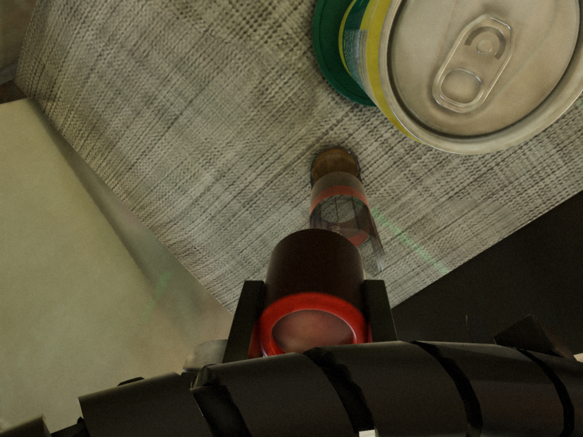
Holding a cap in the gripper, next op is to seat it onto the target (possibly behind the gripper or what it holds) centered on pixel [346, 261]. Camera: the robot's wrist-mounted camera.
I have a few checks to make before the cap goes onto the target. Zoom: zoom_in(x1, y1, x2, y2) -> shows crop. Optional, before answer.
zoom_in(210, 180, 450, 420)
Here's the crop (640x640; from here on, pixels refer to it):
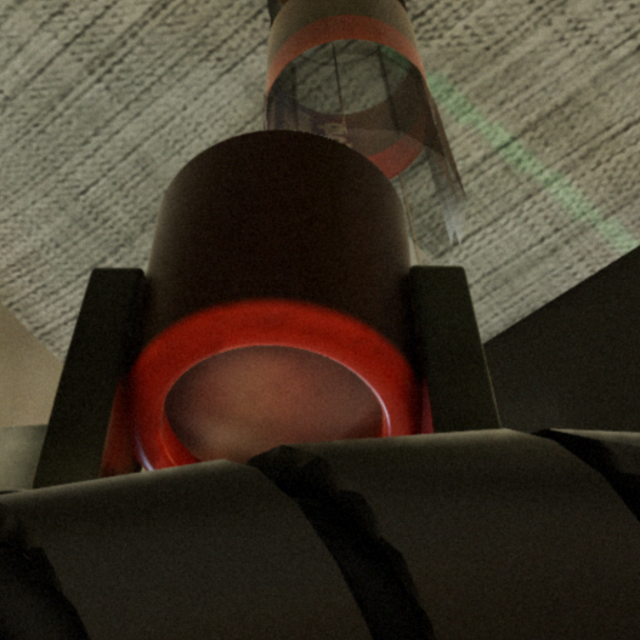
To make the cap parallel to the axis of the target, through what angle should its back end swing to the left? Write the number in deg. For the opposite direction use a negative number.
-1
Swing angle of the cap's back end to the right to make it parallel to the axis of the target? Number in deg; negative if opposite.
1
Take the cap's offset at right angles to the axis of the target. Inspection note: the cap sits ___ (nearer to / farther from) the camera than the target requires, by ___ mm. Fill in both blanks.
Nearer to, 2 mm
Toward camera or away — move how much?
2 mm away from the camera.
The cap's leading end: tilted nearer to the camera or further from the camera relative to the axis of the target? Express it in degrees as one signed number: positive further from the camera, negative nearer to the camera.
-3
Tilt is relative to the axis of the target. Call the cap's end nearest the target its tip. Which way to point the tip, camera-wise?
Away from the camera.
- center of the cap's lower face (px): (280, 236)
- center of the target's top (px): (362, 218)
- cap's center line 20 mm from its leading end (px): (279, 325)
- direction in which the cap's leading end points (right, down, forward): [0.06, -0.50, 0.87]
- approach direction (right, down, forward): [0.05, -0.44, 0.89]
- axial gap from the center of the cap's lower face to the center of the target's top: 7 mm
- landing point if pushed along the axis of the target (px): (280, 213)
